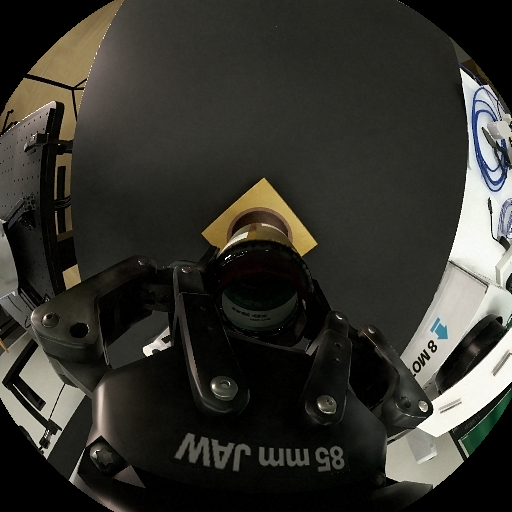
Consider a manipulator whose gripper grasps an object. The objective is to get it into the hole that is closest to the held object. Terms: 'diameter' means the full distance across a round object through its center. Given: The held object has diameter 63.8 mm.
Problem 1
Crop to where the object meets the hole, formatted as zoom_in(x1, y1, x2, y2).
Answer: zoom_in(190, 120, 430, 360)
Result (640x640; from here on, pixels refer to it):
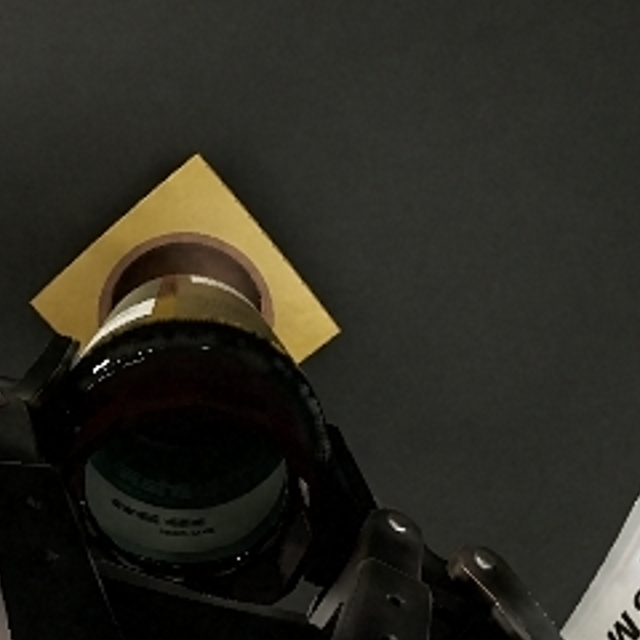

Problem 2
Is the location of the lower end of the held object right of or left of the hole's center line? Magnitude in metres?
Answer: 0.002 m right

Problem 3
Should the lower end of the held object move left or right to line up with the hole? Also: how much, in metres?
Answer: 0.002 m left

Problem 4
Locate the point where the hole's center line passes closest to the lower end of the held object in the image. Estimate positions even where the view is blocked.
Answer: x=182, y=343

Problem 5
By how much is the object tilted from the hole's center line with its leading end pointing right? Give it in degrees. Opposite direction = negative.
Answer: -1

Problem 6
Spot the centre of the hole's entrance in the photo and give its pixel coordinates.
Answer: x=185, y=320

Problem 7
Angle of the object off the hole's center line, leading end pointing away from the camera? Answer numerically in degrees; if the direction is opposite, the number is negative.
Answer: 4

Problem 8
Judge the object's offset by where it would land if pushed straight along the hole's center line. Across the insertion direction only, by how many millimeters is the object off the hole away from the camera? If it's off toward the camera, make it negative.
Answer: +6 mm

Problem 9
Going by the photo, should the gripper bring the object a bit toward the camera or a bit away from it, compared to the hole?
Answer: A bit toward the camera, 6 mm.

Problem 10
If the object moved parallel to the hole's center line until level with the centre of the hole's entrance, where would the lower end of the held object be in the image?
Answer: x=187, y=334

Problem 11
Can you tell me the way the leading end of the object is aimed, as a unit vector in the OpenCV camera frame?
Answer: [0.02, -0.27, 0.96]

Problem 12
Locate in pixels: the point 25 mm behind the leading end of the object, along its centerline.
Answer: x=185, y=379

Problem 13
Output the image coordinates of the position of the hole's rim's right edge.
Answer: x=263, y=329

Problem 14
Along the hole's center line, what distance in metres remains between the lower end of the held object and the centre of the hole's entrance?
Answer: Hard to tell at this size: roughly 0.026 to 0.050 m. A closer look would help.

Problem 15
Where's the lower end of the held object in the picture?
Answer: x=185, y=358
